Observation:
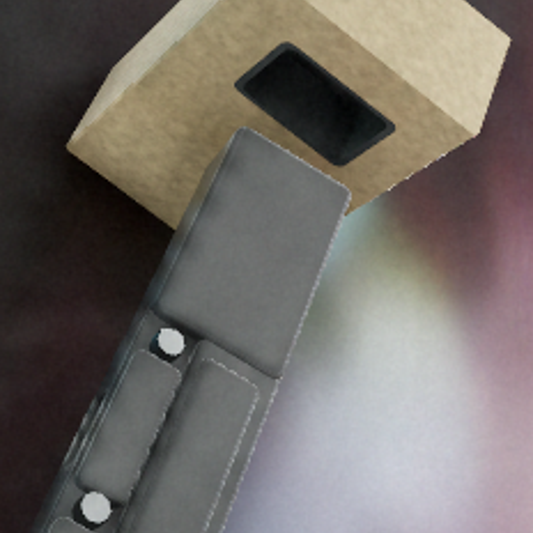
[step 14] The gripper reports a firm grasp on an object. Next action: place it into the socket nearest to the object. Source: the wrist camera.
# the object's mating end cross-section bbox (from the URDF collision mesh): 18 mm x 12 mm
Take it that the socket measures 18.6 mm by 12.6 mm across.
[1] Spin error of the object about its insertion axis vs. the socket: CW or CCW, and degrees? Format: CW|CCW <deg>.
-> CCW 8
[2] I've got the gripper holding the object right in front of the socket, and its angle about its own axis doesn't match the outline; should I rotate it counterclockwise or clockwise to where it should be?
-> Rotate it 8° clockwise.
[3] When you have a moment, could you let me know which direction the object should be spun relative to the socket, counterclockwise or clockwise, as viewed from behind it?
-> Clockwise
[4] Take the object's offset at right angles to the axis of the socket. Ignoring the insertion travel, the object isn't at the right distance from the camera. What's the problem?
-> It's too close to the camera.
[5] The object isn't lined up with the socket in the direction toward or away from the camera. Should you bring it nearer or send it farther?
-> Farther
